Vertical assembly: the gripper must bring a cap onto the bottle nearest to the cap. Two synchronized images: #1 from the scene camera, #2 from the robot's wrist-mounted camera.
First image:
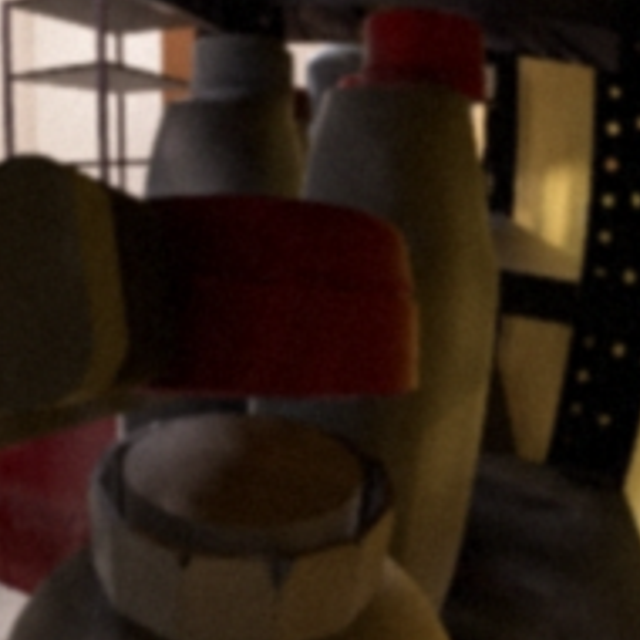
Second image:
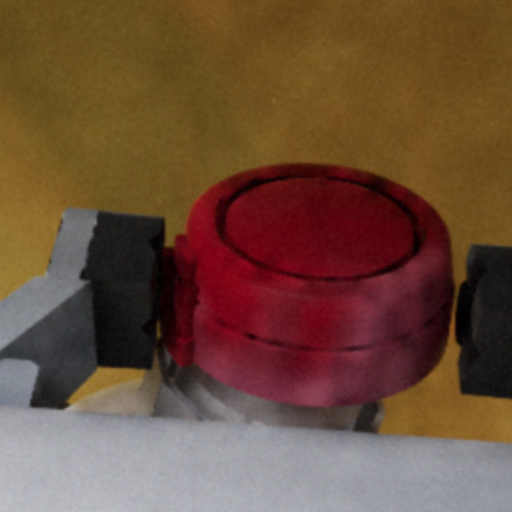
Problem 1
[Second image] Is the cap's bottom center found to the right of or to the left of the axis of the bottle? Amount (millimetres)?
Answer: right, 1.4 mm
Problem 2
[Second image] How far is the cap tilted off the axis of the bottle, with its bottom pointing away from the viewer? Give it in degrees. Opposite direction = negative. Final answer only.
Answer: 7
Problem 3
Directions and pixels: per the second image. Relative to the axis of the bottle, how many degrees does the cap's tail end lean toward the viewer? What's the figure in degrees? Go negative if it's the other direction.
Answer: 7
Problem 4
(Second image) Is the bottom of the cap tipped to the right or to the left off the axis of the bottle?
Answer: right
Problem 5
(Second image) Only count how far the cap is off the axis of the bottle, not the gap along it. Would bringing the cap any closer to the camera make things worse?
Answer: Yes
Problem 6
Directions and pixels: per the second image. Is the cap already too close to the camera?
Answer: Yes
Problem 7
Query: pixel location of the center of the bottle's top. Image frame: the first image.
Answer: (243, 461)
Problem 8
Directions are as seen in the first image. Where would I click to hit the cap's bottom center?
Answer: (230, 378)
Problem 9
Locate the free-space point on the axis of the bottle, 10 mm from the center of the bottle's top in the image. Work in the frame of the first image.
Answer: (246, 389)
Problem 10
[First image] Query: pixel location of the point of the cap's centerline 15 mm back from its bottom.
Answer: (233, 255)
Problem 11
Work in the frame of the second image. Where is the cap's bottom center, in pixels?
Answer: (304, 322)
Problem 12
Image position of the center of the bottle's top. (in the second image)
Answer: (275, 370)
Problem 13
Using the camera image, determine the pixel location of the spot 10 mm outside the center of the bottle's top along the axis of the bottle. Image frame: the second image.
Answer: (295, 321)
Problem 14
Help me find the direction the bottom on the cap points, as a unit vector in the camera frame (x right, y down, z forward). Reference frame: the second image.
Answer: [-0.08, 0.81, 0.58]
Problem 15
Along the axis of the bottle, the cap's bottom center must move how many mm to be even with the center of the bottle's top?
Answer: 11.5 mm
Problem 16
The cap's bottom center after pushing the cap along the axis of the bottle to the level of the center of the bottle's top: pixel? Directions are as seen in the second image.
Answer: (281, 378)
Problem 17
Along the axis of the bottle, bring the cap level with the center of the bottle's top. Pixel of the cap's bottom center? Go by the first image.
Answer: (227, 462)
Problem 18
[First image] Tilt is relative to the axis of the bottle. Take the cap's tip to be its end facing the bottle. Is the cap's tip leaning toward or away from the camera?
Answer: It's leaning toward the camera.
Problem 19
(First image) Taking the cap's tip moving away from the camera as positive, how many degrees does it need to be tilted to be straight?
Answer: 15°
